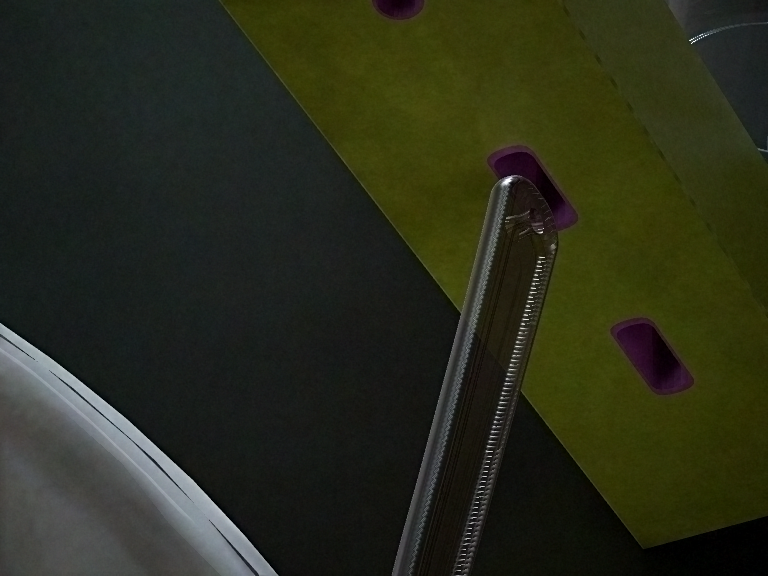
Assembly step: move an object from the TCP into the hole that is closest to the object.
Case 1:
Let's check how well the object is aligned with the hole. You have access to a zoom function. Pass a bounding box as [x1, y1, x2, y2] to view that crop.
[328, 60, 768, 500]
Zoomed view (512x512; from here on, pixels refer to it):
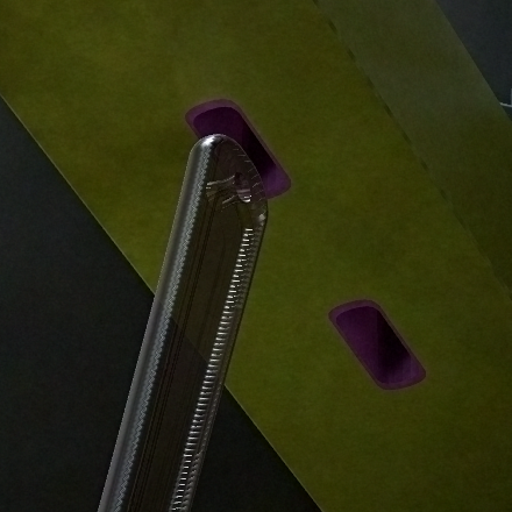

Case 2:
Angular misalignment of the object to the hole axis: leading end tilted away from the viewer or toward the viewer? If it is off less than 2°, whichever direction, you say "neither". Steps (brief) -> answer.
If it were straight, the object would be seen about 46° from end-on
It's seen about 41° from end-on
Its tail end leans 46 - 41 = 5° toward the viewer, so its leading end points away from the viewer
Final answer: away

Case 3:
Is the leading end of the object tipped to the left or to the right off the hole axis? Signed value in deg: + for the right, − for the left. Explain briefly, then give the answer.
Leading end at (236, 157)
50 mm back along its center line: (191, 326)
If it were straight, that would be at (229, 349)
The difference has a component of 38.1 px to the left
At about 5.32 px/mm, that's 38.1 / 5.32 = 7.2 mm
Its tail end leans asin(7.2 / 50) = 8° that way, so its leading end points to the right
Final answer: 8

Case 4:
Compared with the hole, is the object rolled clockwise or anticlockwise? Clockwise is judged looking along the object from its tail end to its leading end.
anticlockwise

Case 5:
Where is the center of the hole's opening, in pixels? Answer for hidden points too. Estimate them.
(238, 150)

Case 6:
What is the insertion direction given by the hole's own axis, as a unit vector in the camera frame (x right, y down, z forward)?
[0.06, -0.74, 0.66]

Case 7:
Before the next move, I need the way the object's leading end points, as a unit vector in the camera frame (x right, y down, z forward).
[0.20, -0.66, 0.72]

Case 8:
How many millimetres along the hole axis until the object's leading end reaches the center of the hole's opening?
2.1 mm

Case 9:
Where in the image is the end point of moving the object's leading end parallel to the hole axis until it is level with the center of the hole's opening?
(236, 149)
